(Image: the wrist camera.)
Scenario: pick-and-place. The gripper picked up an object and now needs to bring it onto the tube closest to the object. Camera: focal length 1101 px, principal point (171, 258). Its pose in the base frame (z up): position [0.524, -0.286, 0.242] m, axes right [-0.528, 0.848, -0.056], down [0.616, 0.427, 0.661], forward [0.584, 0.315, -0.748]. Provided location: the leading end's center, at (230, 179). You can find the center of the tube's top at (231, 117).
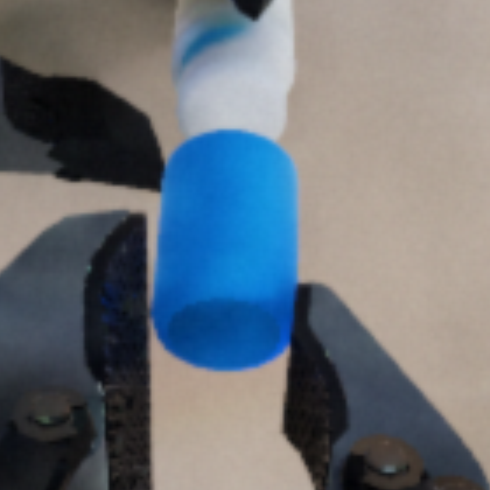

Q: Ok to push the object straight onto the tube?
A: Not yet. Tilt the object's tail end 6° to the near side, pivoting on its leading end. Shift the object 1 mm to the far side. Then guide it straight on.
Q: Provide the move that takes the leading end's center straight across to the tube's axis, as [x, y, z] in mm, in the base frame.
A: [0.6, 0.2, 0.0]
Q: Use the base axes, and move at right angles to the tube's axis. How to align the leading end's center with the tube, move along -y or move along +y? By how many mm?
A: 0 mm
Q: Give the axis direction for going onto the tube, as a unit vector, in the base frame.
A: [0.00, 0.00, -1.00]
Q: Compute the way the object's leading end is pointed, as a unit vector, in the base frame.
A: [-0.10, -0.05, -0.99]
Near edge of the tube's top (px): (232, 69)
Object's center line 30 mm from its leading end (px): (225, 305)
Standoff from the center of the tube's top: 21 mm
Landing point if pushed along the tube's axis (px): (231, 115)
